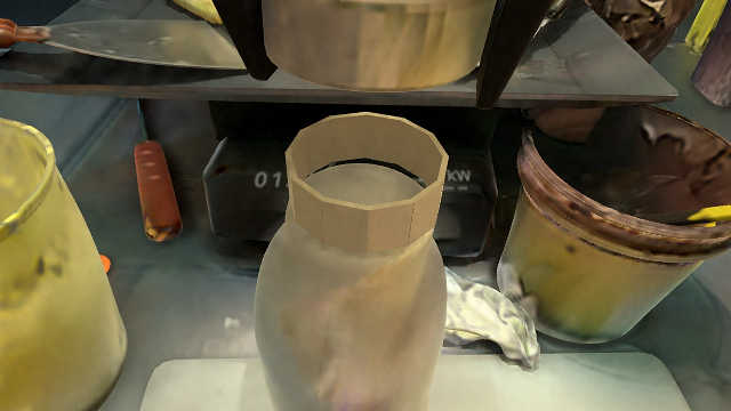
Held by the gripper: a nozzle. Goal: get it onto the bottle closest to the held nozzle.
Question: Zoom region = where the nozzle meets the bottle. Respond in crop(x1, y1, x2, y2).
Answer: crop(240, 0, 620, 380)
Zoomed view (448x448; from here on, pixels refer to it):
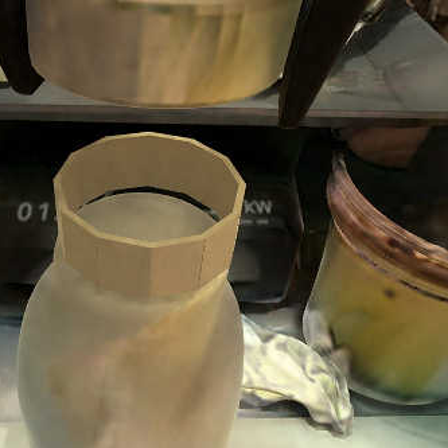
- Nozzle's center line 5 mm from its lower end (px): (158, 32)
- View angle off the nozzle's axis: 67 degrees
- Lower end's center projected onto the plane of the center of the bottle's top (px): (152, 174)
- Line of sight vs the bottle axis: 54 degrees
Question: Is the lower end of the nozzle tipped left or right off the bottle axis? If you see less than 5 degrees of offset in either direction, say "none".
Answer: none
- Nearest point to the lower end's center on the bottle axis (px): (155, 66)
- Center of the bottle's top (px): (150, 182)
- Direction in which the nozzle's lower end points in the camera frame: [-0.02, 0.75, 0.66]
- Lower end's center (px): (157, 60)
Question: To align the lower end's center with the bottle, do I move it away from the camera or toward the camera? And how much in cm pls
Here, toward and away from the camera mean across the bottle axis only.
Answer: 0.3 cm toward
